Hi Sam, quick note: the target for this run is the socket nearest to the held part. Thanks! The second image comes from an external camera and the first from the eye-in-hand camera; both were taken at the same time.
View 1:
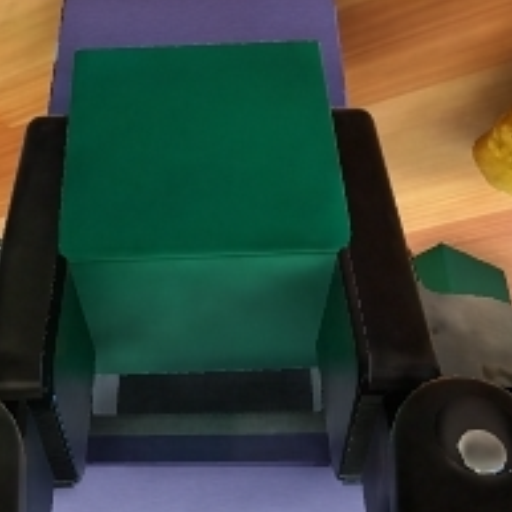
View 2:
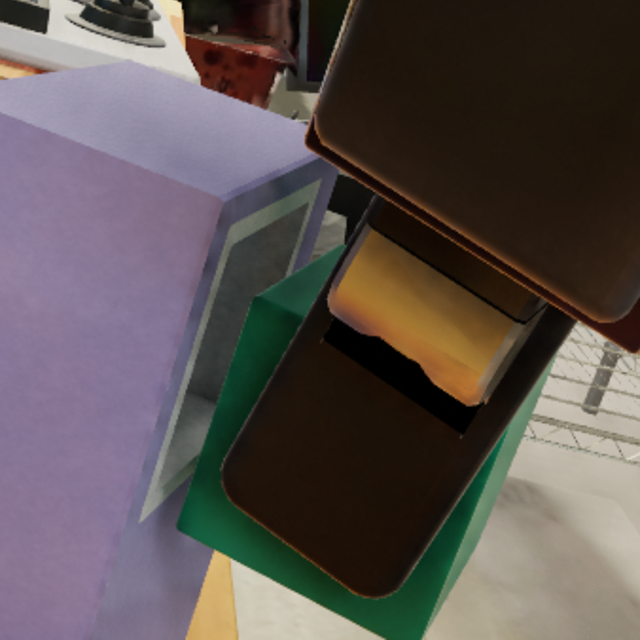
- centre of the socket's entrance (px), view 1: x=206, y=307
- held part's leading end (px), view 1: x=204, y=272
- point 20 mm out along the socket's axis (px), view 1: x=194, y=234
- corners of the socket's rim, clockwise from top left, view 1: x=107, y=219, x=306, y=212, x=323, y=411, x=91, y=415
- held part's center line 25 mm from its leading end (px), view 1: x=201, y=161
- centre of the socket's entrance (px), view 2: x=236, y=339
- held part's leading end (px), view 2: x=260, y=378
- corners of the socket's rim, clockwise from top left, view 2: x=231, y=245, x=309, y=201, x=240, y=414, x=153, y=495
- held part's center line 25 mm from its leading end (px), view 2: x=458, y=472
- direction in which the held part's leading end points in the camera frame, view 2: [-0.87, -0.39, 0.29]
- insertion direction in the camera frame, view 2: [-0.90, -0.35, 0.25]
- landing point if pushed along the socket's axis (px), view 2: x=228, y=364
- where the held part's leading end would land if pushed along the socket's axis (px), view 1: x=206, y=286
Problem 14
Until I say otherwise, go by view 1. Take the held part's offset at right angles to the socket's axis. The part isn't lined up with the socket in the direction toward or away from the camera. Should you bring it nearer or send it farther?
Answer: Nearer
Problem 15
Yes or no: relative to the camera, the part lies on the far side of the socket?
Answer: Yes
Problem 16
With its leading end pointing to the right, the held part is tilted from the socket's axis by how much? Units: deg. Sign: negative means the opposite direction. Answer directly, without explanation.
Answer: -3.4
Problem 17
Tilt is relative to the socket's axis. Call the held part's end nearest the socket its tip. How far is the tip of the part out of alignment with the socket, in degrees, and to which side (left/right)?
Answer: 3.4 degrees, left
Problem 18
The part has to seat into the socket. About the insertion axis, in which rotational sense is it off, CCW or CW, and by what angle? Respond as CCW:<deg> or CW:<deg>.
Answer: CCW:2.2
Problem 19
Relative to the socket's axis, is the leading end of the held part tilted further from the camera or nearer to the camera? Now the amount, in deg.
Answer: nearer, 1.1 degrees
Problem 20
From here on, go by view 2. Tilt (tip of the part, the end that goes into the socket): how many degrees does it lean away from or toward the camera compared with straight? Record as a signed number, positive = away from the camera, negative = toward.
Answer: 2.4°
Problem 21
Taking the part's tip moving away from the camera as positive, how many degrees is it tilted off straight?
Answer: 2.4°
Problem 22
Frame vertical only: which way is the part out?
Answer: Toward the bottom
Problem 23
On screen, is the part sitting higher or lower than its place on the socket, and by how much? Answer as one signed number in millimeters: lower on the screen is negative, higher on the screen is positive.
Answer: -3 mm
